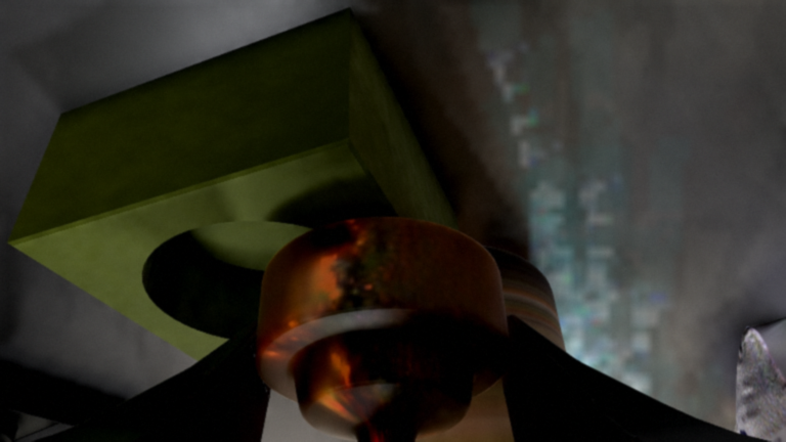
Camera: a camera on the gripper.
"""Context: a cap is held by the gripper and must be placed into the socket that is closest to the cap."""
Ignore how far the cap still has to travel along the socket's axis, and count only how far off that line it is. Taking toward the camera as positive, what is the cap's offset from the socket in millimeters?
6 mm

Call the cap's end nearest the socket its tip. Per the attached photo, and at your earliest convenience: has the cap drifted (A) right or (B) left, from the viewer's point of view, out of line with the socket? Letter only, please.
A

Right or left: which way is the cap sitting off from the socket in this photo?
right

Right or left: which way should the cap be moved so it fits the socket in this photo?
left

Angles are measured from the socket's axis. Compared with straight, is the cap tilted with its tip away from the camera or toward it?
It's tilted with its tip away from the camera.

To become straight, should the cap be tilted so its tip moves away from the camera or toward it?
It should be tilted so its tip moves toward the camera.

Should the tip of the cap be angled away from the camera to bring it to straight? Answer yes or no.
no
